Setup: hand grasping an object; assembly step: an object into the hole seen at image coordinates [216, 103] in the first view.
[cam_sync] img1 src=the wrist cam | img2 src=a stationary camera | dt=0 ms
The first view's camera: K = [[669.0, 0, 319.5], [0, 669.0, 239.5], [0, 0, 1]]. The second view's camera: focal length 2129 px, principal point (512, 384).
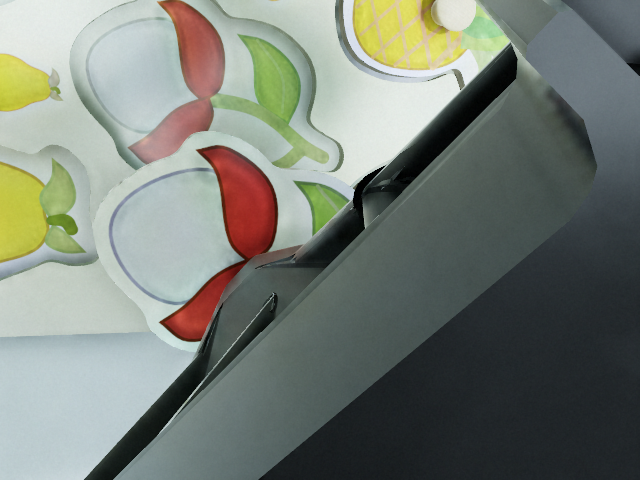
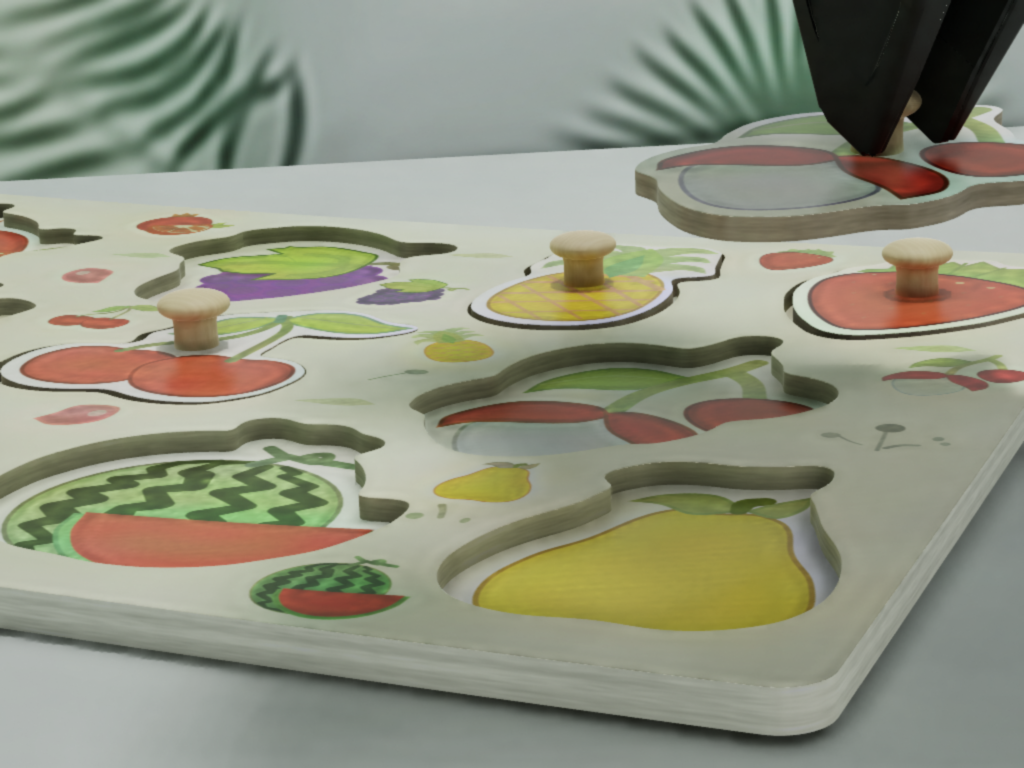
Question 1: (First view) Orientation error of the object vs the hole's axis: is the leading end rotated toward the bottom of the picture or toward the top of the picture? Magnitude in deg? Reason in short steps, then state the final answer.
Leading end at (260, 263)
10 mm back along its center line: (270, 273)
If it were straight, that would be at (273, 272)
The difference has a component of 0.8 px toward the bottom of the picture
At about 4.37 px/mm, that's 0.8 / 4.37 = 0.2 mm
Its rear end leans asin(0.2 / 10) = 1° that way, so its leading end points toward the top of the picture
So: 1° up
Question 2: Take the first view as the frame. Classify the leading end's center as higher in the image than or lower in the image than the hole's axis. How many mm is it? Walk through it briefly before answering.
Leading end at (260, 263), hole at (216, 103)
Gap along the axis ≈ 36.4 mm
Pushed straight in, it lands at (224, 238)
Its miss has a component of 134.5 px toward the bottom of the picture
Scale that way ≈ 3.57 px/mm
Offset = 134.5 / 3.57 = 37.7 mm
So: 37.7 mm lower
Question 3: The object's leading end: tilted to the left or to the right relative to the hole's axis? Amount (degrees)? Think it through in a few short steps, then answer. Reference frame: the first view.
Leading end at (260, 263)
10 mm back along its center line: (270, 273)
If it were straight, that would be at (273, 272)
The difference has a component of 3.4 px to the left
At about 4.31 px/mm, that's 3.4 / 4.31 = 0.8 mm
Its rear end leans asin(0.8 / 10) = 5° that way, so its leading end points to the right
So: 5° right
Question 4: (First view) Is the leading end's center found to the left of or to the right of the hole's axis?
right
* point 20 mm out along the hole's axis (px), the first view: (234, 102)
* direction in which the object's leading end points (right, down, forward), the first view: [-0.29, -0.19, 0.94]
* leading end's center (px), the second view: (853, 178)
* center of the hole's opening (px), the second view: (619, 392)
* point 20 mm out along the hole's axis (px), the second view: (616, 273)
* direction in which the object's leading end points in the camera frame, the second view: [0.04, 0.94, 0.34]
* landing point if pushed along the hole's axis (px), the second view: (850, 405)
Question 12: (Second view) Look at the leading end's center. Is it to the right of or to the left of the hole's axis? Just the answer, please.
right
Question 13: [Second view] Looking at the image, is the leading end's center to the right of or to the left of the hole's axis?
right
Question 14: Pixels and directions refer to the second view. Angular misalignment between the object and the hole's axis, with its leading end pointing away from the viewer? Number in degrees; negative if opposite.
5
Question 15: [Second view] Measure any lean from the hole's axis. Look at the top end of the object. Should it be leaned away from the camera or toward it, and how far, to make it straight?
Away from the camera, 5 degrees
